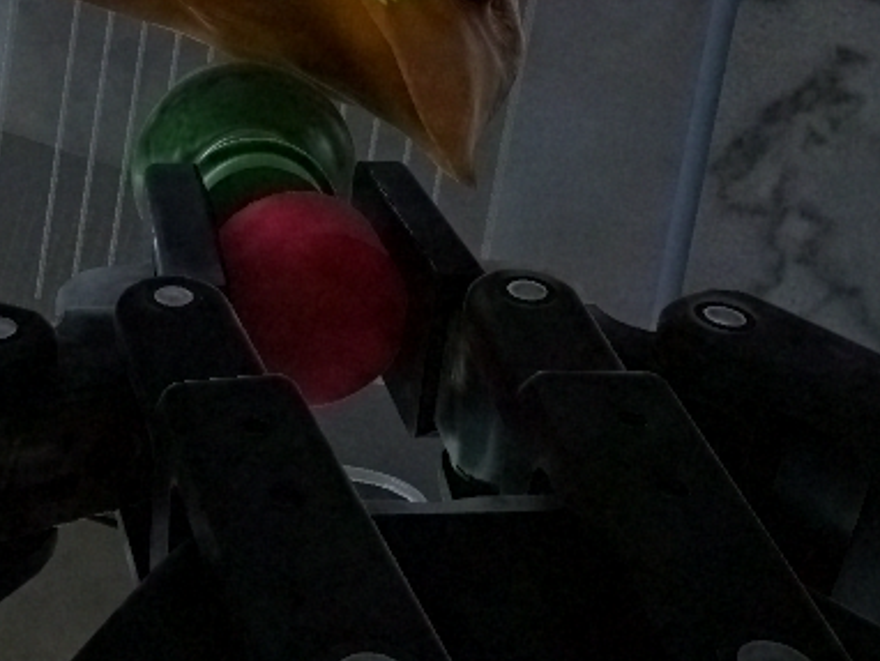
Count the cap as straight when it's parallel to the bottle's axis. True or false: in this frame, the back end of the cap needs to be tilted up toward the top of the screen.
True
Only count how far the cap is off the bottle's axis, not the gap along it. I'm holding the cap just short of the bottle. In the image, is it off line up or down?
down
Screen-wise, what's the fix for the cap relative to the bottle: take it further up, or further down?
Take it further up on the screen.
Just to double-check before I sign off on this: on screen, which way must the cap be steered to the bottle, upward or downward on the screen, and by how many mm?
Upward, 2.1 mm
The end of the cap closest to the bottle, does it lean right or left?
It leans left.
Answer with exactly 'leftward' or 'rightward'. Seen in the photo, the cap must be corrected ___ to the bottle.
leftward
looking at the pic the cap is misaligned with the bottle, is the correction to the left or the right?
to the left
